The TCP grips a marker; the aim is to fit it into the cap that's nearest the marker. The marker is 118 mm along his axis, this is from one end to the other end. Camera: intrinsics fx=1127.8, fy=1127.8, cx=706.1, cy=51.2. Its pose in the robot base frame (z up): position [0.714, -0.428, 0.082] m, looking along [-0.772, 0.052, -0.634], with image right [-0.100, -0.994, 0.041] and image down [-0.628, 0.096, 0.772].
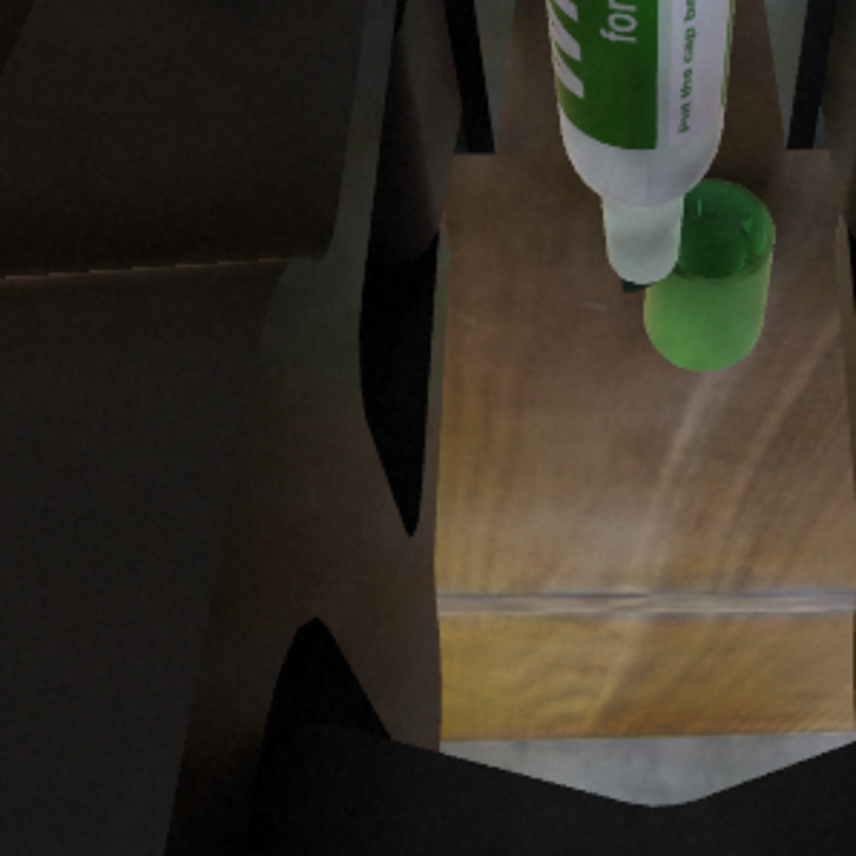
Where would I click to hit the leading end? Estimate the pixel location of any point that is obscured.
[635, 287]
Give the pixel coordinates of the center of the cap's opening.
[713, 230]
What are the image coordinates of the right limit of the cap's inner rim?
[766, 233]
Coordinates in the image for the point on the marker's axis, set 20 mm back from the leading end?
[634, 186]
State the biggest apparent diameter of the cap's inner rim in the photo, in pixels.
107
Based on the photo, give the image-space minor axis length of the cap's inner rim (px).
93
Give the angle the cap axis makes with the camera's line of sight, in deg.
30
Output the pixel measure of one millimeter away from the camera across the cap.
6.9
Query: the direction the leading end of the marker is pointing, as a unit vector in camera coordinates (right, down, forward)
[-0.04, 0.69, 0.72]
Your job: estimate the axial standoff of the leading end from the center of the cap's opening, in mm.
2.0
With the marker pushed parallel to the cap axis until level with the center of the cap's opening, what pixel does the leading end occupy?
[635, 295]
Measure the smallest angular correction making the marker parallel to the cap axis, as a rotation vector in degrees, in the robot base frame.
[-1, -4, -1]
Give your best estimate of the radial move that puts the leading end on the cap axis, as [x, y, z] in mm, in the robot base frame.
[-1.4, -9.6, -8.9]
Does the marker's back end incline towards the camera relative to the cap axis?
No
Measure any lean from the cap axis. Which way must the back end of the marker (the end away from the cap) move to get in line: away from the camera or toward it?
Toward it
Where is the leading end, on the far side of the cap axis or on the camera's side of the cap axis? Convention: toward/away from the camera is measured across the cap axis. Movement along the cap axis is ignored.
Camera's side
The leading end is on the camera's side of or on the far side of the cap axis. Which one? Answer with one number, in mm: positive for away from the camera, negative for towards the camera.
-9.6
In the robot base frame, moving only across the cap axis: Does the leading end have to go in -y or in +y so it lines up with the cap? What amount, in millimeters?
9.6 mm -y
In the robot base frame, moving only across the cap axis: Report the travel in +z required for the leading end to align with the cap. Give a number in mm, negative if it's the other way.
-8.9
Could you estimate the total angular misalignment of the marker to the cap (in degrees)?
4
